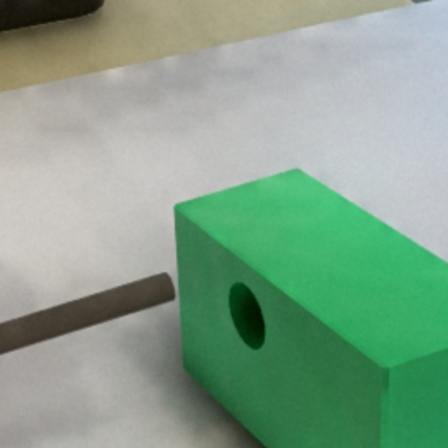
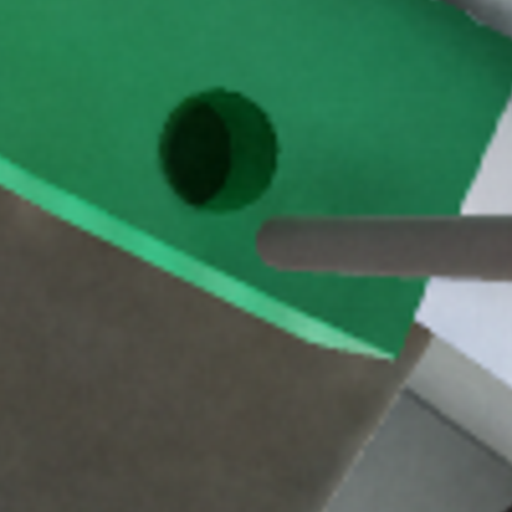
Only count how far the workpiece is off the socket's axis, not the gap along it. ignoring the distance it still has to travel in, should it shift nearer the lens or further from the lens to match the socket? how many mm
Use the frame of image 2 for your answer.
nearer the lens, 2.3 mm

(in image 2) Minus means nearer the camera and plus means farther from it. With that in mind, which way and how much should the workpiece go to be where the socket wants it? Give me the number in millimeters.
-2.3 mm

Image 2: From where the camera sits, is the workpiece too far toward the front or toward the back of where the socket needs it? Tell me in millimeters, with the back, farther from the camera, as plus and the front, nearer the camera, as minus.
+2.3 mm

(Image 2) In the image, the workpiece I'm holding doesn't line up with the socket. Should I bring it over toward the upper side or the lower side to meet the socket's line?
upper

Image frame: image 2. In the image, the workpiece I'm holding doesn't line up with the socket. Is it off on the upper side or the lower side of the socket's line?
lower

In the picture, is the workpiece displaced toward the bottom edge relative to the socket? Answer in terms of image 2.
Yes

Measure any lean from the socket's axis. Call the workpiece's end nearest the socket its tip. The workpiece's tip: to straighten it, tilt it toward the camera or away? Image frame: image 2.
Away, by 6°.

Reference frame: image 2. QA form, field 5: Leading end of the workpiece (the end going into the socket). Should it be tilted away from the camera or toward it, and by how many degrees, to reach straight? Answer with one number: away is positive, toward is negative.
6°
